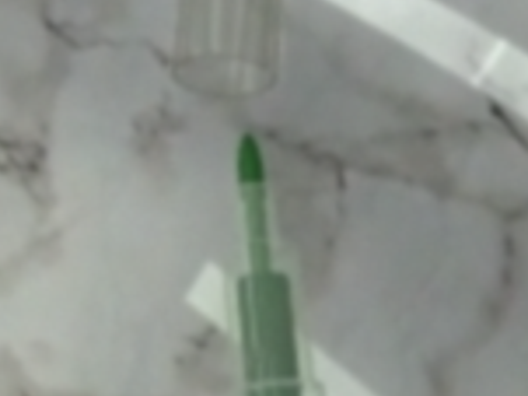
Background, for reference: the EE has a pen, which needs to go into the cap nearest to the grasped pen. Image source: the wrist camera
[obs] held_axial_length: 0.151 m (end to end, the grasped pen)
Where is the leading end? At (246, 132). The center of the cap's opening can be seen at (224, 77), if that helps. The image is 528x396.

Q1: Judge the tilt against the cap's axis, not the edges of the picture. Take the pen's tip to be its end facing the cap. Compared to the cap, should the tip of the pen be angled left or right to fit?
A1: Right.

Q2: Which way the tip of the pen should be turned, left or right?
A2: It should be turned to the right.

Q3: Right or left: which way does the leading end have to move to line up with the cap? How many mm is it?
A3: Left, 2.6 mm

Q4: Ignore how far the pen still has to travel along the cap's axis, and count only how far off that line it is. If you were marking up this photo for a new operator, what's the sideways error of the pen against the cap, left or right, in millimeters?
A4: Right, 2.6 mm

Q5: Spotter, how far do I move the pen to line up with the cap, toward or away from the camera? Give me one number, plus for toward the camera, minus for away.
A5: +8.6 mm

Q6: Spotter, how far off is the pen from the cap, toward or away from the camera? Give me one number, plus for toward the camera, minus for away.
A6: -8.6 mm

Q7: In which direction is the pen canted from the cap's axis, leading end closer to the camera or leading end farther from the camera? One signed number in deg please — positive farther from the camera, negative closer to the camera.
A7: 5

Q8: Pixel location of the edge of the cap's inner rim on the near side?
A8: (225, 58)

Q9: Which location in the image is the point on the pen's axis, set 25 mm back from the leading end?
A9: (271, 369)

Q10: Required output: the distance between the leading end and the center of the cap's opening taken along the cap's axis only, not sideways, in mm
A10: 2.4 mm

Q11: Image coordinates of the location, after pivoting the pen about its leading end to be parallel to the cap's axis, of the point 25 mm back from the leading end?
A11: (232, 373)

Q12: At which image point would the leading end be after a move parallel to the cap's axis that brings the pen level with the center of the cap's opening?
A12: (248, 111)

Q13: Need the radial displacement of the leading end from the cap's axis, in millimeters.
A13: 9.0 mm
